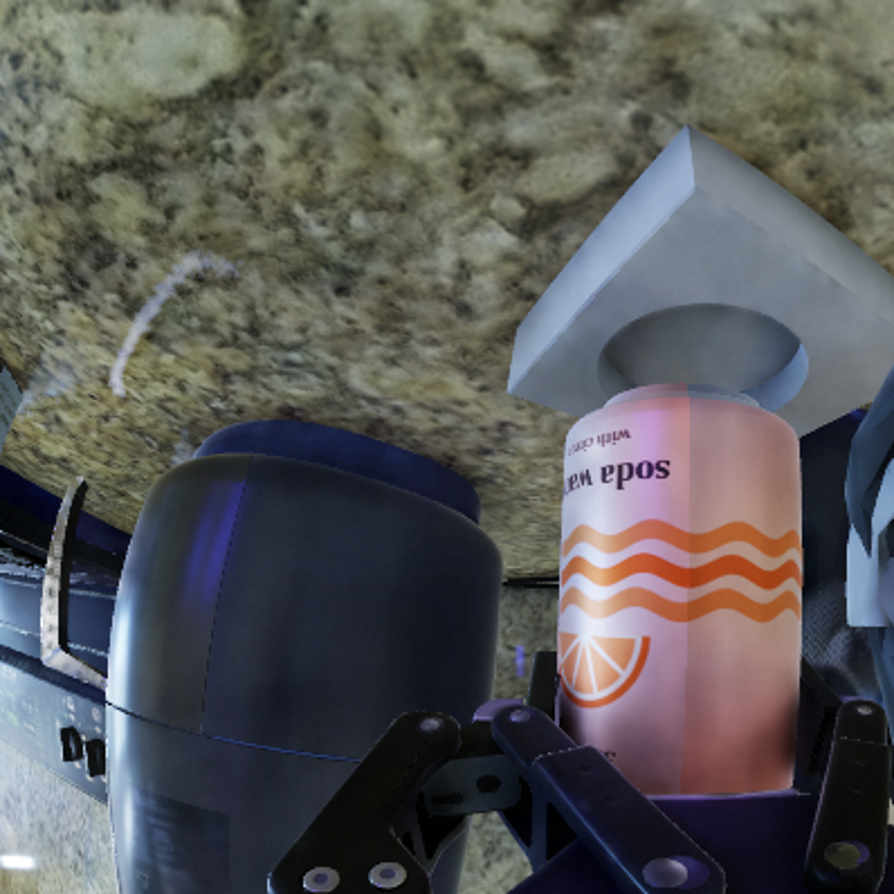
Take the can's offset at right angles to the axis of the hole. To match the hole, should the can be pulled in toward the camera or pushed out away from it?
Pushed out
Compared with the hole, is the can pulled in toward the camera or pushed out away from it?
Pulled in
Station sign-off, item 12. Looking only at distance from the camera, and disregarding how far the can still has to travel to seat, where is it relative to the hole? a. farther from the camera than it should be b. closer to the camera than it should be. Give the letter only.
b
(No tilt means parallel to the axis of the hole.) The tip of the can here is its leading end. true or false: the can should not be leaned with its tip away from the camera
false
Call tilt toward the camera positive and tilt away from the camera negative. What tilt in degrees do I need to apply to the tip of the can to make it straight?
-13°
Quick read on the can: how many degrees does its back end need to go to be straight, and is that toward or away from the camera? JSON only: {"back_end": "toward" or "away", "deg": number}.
{"back_end": "toward", "deg": 13}
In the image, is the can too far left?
Yes
